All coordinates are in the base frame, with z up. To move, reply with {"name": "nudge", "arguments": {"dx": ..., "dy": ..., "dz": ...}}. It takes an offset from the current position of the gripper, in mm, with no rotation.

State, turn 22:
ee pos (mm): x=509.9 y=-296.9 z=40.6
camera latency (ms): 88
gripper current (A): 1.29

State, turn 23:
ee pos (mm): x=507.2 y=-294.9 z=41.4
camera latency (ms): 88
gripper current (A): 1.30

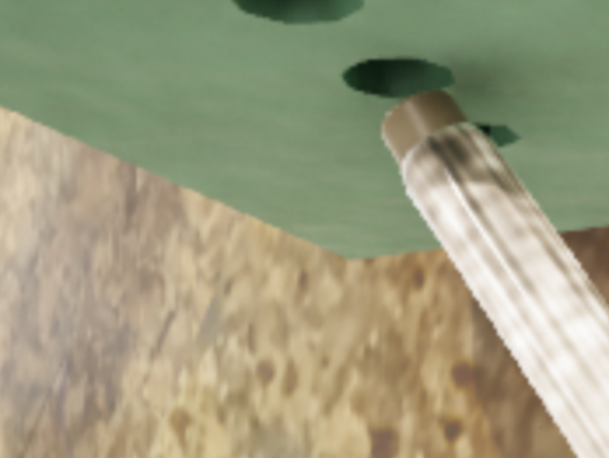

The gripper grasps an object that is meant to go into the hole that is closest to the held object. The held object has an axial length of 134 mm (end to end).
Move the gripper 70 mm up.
{"name": "nudge", "arguments": {"dx": 0.0, "dy": 0.0, "dz": 70.0}}
